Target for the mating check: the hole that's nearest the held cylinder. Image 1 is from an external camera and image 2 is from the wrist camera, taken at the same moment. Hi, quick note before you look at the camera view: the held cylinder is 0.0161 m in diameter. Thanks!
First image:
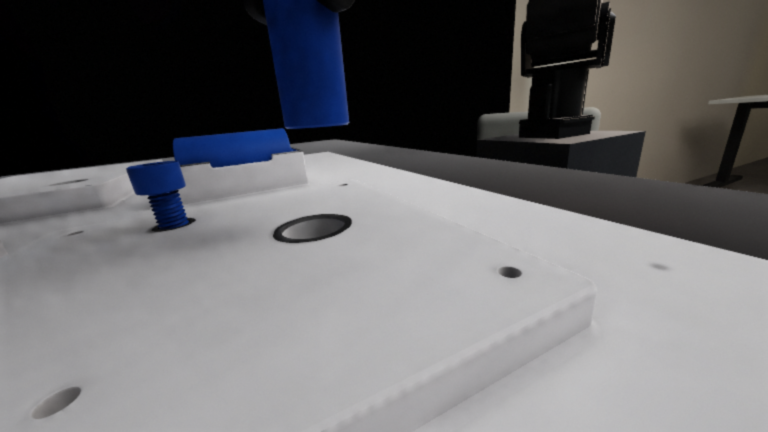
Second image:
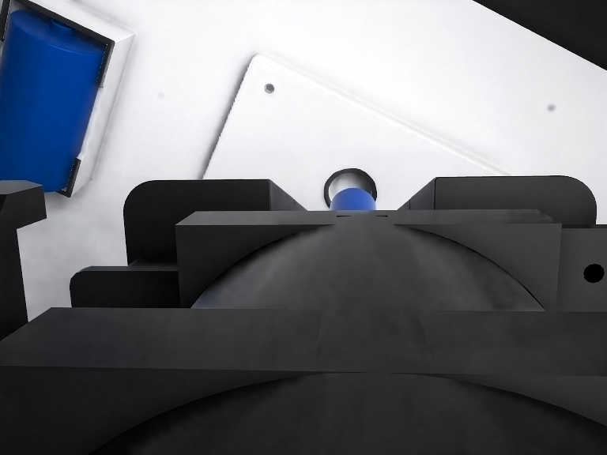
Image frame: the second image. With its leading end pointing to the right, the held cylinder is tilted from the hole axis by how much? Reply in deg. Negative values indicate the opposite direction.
-1
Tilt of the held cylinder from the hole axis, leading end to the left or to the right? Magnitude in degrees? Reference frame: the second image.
1 deg left
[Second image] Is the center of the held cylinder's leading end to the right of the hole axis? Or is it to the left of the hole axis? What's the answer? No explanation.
right
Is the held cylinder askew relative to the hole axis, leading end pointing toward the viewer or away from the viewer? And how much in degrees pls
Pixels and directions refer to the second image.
0 deg
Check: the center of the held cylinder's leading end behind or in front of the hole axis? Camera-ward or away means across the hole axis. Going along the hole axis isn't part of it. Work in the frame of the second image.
in front
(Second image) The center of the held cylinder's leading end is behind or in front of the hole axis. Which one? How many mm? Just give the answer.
5 mm in front
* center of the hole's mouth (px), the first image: (313, 226)
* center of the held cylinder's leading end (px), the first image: (317, 126)
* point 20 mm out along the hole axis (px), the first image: (300, 152)
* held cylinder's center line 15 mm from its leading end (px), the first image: (309, 61)
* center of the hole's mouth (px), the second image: (350, 193)
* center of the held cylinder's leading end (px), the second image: (353, 208)
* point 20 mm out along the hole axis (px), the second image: (348, 215)
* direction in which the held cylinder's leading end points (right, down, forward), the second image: [0.08, -0.45, 0.89]
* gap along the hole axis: 26 mm
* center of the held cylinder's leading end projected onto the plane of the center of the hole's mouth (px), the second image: (354, 180)
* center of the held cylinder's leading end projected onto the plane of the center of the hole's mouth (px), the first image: (332, 221)
